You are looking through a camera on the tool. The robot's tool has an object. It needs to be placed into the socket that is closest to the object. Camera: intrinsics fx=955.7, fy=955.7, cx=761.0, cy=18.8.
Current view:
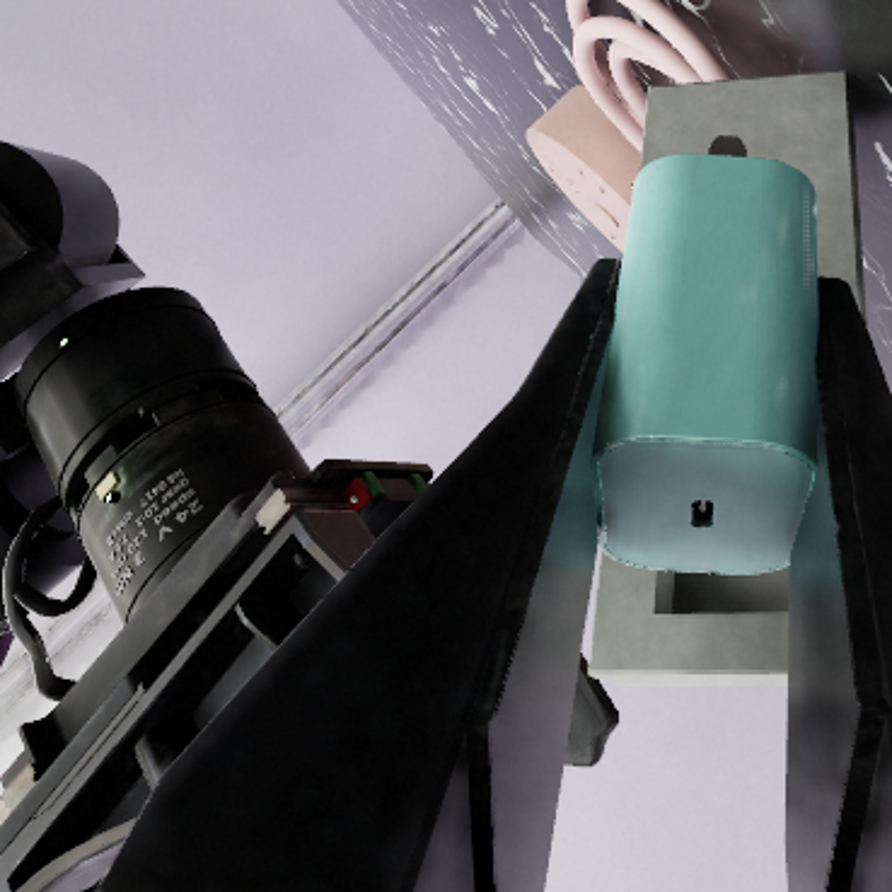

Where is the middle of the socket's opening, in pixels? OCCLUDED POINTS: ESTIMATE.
x=738, y=477
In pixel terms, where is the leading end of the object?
x=707, y=429
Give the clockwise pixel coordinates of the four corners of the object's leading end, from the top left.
x=659, y=308, x=771, y=315, x=766, y=577, x=628, y=569
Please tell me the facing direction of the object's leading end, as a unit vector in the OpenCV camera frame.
[-0.08, 0.74, 0.67]
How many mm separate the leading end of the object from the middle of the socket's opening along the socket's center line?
28.9 mm
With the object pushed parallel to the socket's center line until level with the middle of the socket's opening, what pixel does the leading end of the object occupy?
x=738, y=476
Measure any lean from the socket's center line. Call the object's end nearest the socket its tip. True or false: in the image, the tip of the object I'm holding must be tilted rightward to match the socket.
True
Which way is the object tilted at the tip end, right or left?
Left
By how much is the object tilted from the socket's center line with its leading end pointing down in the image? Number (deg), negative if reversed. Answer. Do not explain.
8
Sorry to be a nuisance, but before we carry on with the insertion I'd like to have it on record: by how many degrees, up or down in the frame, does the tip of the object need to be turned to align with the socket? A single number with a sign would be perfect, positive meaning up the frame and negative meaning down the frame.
+8°
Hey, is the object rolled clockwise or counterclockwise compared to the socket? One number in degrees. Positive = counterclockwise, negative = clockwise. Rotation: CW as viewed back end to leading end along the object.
-1
